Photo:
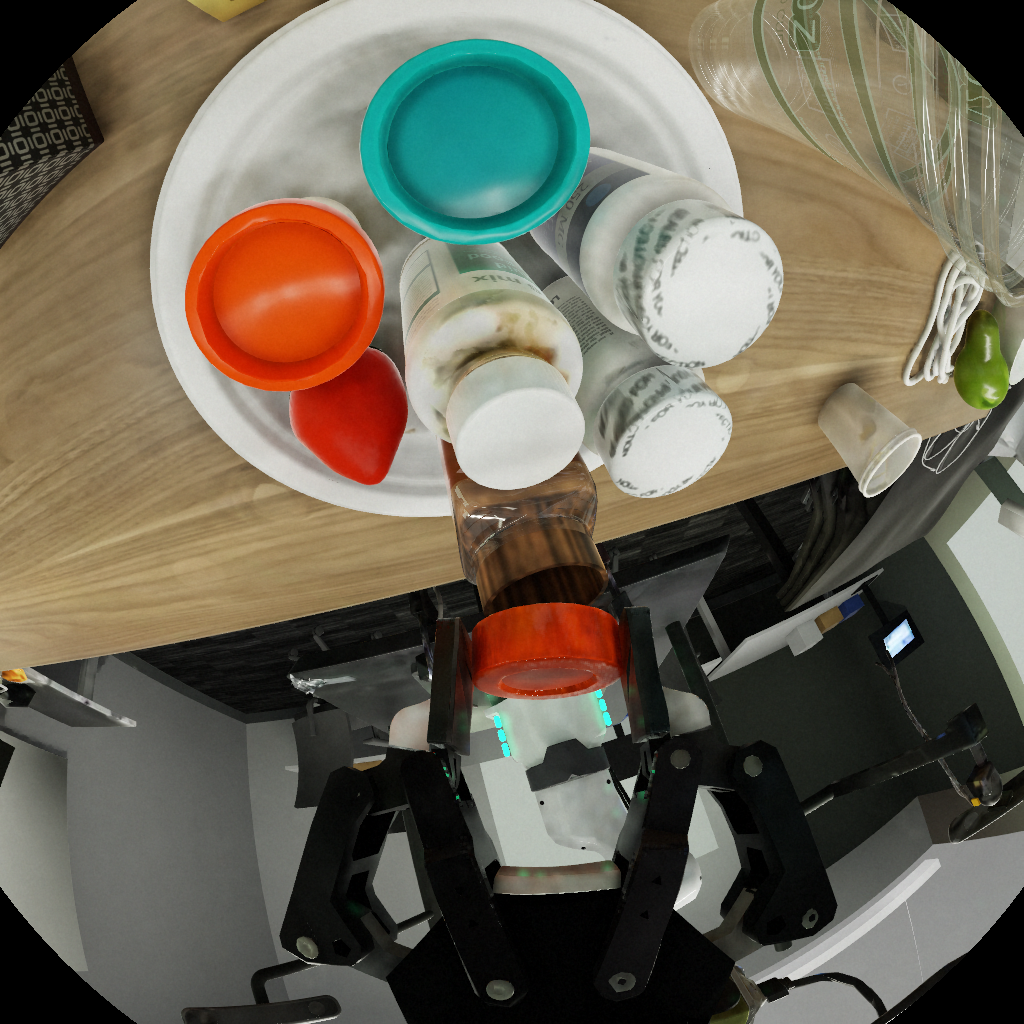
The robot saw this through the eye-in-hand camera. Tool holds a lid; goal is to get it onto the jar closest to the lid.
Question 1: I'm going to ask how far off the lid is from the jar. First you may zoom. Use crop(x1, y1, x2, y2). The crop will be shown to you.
crop(410, 530, 650, 770)
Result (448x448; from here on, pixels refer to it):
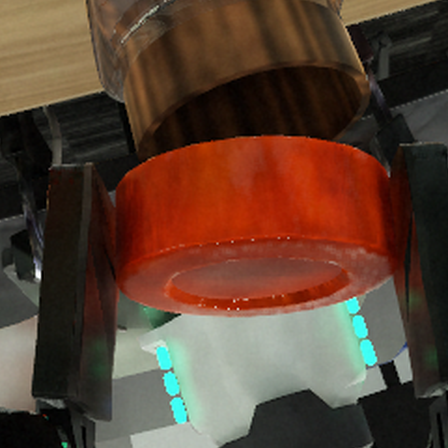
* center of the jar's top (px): (257, 130)
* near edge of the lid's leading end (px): (232, 136)
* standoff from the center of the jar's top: 5.5 mm
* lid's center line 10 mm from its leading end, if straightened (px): (270, 251)

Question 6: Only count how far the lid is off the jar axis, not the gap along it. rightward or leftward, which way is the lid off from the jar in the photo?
leftward

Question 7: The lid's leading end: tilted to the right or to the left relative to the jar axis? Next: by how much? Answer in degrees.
13 degrees right

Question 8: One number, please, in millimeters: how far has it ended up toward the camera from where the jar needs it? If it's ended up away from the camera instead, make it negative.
-11.2 mm

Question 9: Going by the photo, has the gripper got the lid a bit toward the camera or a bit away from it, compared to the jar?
A bit away from the camera, 11.2 mm.
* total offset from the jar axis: 11.8 mm
